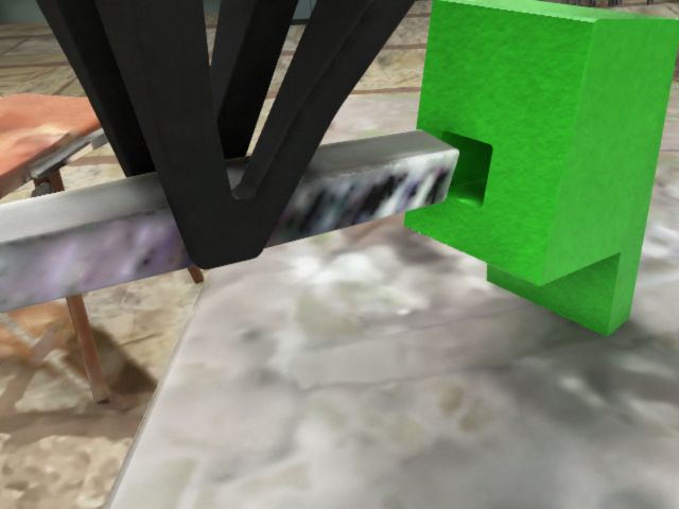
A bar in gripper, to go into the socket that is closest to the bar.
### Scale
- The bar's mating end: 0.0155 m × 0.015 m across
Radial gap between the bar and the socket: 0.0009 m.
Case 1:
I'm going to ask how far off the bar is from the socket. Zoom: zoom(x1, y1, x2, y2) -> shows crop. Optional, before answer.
zoom(240, 0, 560, 320)
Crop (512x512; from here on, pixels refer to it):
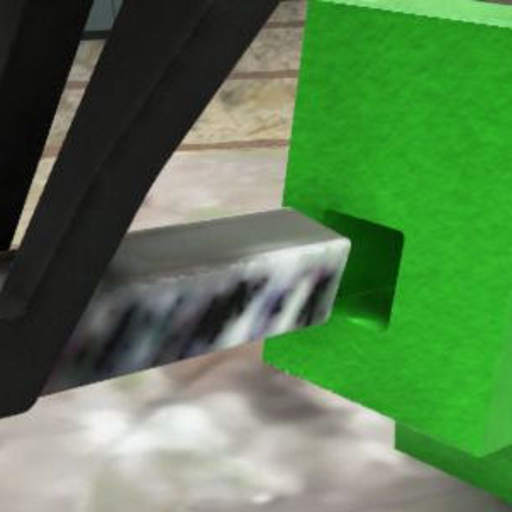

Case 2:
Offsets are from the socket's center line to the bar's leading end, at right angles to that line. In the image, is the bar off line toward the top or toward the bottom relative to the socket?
Toward the top

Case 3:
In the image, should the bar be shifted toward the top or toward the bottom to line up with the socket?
Toward the bottom

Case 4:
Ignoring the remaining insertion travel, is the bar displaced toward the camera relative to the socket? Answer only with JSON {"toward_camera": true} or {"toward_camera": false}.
{"toward_camera": false}

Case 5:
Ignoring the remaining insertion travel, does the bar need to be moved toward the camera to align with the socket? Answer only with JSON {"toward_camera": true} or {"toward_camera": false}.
{"toward_camera": true}
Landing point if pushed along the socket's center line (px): (329, 260)
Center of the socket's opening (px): (355, 270)

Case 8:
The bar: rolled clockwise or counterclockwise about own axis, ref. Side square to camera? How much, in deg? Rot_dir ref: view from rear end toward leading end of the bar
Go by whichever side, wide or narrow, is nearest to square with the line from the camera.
Clockwise, 34.1°
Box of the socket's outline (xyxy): [310, 207, 405, 335]
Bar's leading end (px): (310, 264)
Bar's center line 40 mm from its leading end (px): (127, 303)

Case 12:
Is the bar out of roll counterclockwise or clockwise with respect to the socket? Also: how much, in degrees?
Clockwise, 9.4°

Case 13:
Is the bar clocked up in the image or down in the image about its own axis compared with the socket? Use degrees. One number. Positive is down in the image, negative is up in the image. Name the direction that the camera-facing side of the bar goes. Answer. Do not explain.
+9.4
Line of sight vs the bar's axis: 41.7°
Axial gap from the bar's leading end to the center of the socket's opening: 5 mm
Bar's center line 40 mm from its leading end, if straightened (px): (127, 300)

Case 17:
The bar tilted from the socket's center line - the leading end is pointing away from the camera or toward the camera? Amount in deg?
Toward, 0.2°

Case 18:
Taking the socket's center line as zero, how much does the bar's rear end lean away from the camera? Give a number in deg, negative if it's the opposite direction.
+0.2
